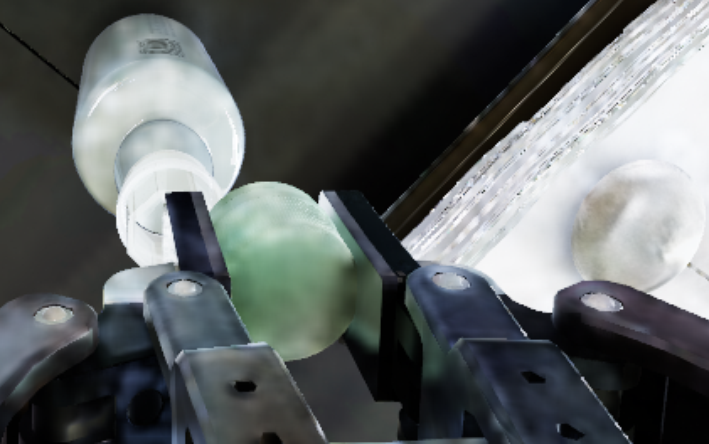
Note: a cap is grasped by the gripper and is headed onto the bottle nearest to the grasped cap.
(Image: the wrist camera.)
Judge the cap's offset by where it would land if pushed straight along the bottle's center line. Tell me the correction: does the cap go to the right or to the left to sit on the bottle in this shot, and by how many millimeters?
To the left, 16 millimeters
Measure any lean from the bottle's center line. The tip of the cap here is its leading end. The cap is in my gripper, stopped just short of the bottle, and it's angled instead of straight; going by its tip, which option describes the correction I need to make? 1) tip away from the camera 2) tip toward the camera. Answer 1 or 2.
1
